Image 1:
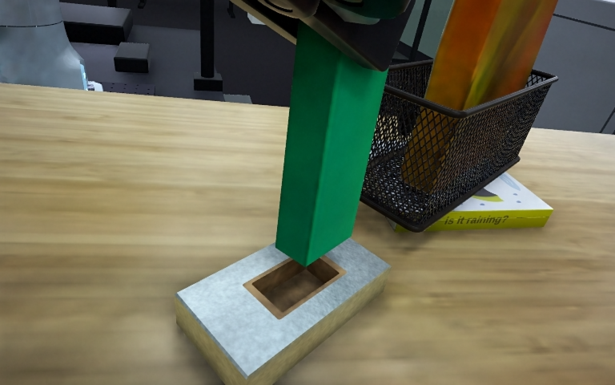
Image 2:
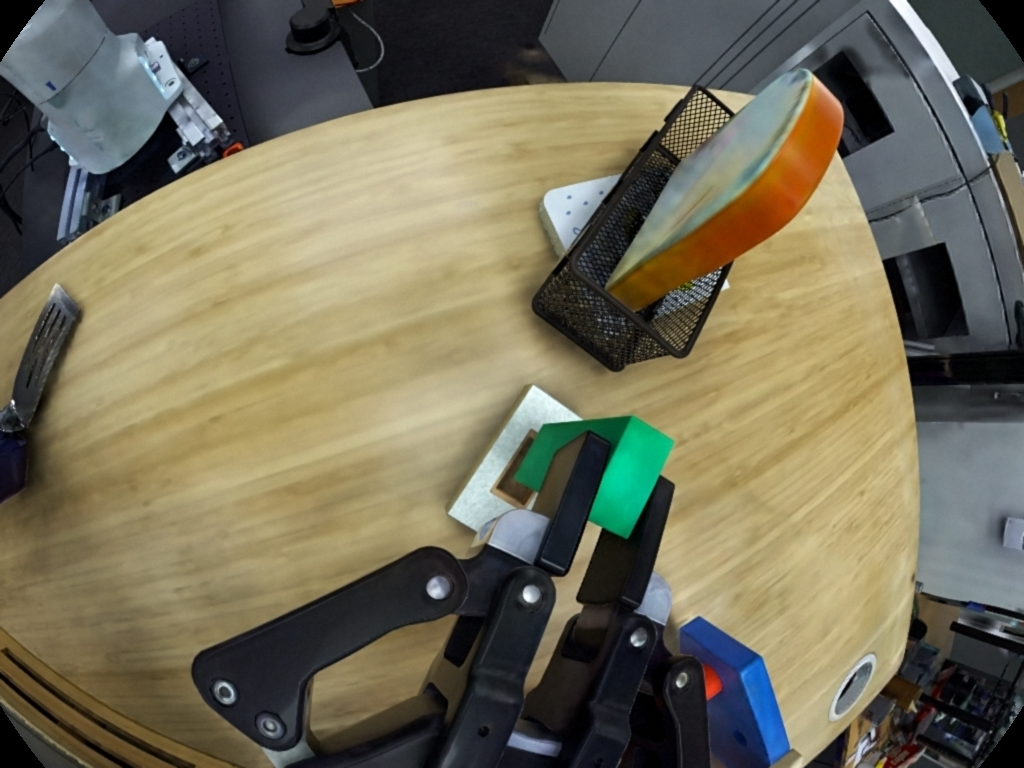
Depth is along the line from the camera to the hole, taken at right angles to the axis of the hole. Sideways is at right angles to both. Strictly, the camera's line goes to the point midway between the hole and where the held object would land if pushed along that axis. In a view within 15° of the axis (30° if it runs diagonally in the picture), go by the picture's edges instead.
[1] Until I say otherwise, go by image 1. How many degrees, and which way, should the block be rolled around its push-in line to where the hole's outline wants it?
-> 4° clockwise.
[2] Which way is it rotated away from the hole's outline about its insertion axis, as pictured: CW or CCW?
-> CCW
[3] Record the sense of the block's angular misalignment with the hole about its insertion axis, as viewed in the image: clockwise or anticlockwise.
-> anticlockwise
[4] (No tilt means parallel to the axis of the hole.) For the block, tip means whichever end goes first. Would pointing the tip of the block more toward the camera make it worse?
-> Yes
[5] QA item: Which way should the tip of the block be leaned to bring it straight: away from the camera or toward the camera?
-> The tip should be leaned 4° away from the camera.
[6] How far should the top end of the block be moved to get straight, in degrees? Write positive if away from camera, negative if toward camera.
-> -4°
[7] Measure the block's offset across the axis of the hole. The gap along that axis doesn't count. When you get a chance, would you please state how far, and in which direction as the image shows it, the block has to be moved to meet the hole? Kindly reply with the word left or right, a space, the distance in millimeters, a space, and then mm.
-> left 4 mm
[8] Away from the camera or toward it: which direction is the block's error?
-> Away from the camera.
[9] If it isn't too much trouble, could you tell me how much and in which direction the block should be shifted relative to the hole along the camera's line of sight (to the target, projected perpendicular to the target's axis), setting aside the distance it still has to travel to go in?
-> 7 mm toward the camera
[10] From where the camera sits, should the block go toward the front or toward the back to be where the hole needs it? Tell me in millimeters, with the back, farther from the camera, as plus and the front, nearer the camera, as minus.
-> -7 mm
